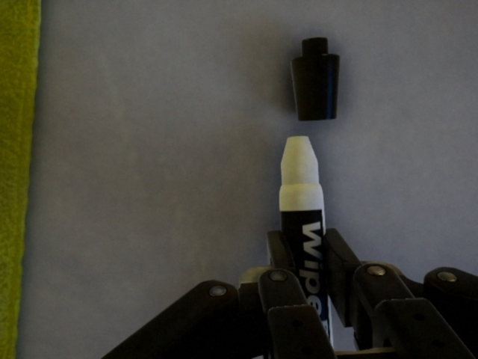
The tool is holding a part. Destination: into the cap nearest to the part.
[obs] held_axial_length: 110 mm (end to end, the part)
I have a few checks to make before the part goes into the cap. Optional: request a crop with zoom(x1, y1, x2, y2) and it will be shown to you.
zoom(170, 100, 340, 270)
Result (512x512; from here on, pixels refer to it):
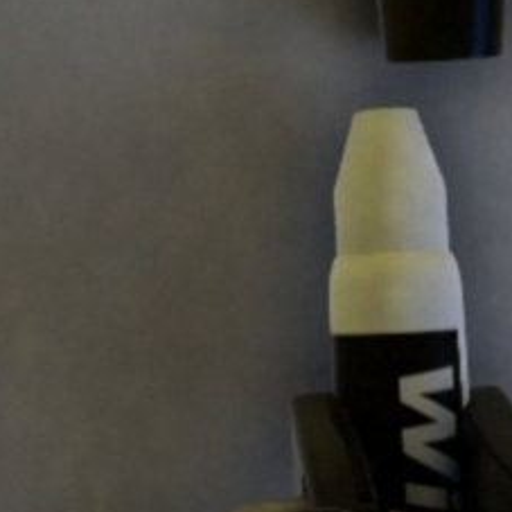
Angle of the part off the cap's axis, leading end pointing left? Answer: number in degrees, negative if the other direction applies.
+1
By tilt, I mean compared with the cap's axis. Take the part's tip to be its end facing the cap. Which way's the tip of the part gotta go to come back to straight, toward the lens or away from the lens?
Toward
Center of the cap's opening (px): (443, 56)
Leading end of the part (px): (384, 112)
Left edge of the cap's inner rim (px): (386, 59)
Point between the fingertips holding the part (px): (396, 455)
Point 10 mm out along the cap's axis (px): (445, 132)
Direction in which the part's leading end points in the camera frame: [-0.05, -1.00, 0.05]
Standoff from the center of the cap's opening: 7 mm
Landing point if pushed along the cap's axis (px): (382, 60)
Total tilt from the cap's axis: 12°
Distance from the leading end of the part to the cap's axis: 8 mm
